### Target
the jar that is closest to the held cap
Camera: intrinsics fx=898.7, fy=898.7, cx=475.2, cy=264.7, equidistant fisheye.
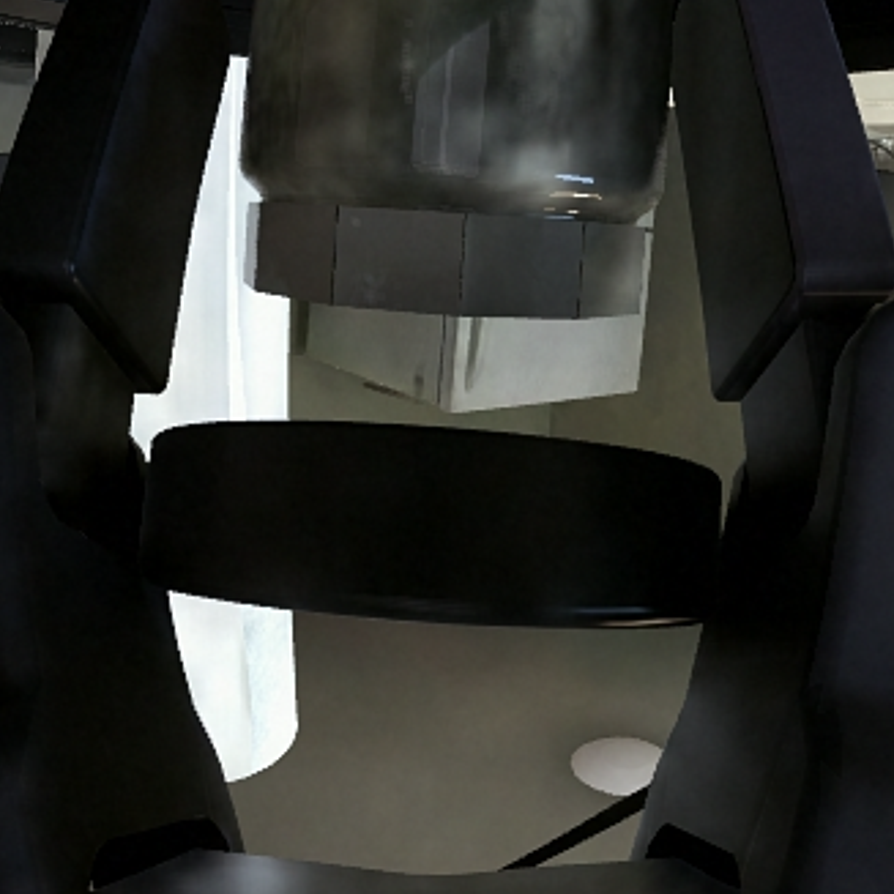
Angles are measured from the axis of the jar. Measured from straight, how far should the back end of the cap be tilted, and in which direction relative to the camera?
23°, away from the camera
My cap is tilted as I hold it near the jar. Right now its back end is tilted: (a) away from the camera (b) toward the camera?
b
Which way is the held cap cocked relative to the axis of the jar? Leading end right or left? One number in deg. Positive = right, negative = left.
0
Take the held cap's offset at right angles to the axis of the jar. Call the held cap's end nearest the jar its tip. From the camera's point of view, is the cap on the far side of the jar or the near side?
The near side
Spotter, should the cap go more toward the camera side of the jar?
No
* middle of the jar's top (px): x=443, y=294
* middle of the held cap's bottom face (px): x=435, y=474
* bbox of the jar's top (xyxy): [245, 276, 640, 320]
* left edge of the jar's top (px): x=247, y=280
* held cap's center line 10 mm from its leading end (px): x=427, y=599
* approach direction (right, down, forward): [0.07, -1.00, -0.05]
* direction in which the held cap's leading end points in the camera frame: [0.06, -0.93, 0.35]
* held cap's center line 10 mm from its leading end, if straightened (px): x=428, y=589
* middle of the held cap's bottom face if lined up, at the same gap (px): x=434, y=423
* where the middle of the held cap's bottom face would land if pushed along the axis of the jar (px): x=445, y=313
